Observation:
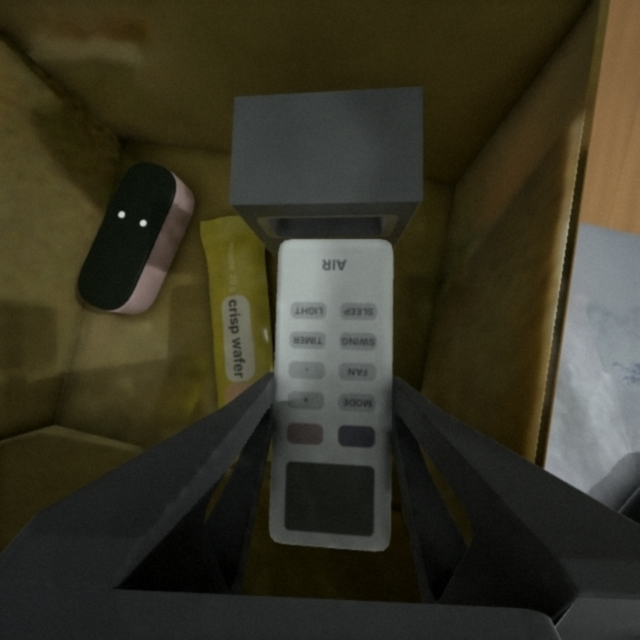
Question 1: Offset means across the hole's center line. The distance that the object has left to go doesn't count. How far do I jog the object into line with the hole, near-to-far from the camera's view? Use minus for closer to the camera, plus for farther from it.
+2.8 mm
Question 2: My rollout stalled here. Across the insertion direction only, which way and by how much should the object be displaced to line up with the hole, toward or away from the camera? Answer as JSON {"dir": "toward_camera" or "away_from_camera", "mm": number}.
{"dir": "away_from_camera", "mm": 2.8}
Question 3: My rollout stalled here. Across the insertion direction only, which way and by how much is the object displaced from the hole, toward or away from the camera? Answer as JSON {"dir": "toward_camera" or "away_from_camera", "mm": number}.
{"dir": "toward_camera", "mm": 2.8}
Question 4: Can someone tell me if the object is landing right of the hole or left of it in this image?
It's landing right of it.
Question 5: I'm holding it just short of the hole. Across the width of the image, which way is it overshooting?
To the right.
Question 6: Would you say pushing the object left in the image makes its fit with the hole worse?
No
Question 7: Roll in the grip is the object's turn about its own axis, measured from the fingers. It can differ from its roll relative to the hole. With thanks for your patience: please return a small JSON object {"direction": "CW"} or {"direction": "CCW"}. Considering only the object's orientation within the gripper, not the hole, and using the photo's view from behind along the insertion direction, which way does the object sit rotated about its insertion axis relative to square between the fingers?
{"direction": "CCW"}
